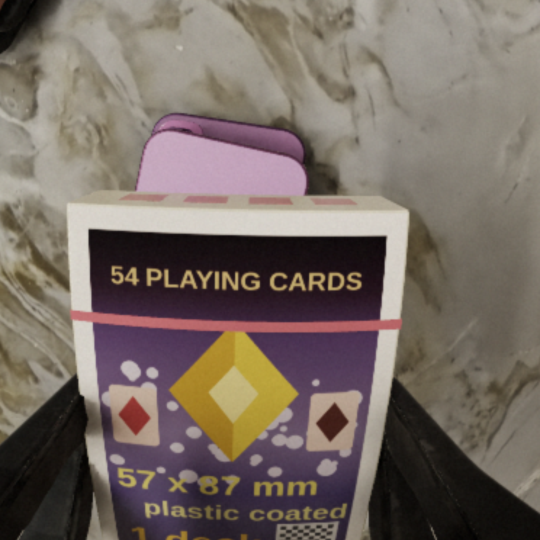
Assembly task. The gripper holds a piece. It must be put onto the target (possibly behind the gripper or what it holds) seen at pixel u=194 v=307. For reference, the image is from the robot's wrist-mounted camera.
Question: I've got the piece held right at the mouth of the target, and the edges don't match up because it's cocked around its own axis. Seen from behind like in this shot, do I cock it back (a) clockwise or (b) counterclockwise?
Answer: a
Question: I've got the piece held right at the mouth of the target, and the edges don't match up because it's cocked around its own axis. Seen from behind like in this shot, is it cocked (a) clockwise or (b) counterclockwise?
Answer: b
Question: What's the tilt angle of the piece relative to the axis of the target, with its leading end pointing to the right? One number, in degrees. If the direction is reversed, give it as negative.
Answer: -1
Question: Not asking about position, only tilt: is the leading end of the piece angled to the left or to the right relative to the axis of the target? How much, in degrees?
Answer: left, 1°
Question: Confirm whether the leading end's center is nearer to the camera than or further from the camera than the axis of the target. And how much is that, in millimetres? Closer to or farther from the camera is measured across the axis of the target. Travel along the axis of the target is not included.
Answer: nearer, 20.7 mm
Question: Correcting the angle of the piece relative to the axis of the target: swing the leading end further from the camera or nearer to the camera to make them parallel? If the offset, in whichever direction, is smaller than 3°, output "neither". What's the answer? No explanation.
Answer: neither
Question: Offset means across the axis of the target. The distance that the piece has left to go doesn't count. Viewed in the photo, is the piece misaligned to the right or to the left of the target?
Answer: Right
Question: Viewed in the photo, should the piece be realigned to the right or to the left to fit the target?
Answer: Left
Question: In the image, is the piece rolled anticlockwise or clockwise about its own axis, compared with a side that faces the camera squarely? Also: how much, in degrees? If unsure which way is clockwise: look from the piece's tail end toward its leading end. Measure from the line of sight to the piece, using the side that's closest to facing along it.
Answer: anticlockwise, 2°
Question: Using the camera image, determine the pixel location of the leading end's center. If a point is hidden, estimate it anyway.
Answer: (235, 387)
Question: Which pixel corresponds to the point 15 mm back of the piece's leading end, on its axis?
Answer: (233, 422)
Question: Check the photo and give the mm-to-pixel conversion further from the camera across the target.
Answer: 2.1
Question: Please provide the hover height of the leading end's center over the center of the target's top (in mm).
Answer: 98.5 mm
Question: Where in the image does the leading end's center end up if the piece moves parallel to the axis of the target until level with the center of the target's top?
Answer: (244, 272)
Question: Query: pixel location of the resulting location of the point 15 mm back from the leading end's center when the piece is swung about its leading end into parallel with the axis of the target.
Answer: (232, 422)
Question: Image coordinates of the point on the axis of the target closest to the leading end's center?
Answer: (147, 437)
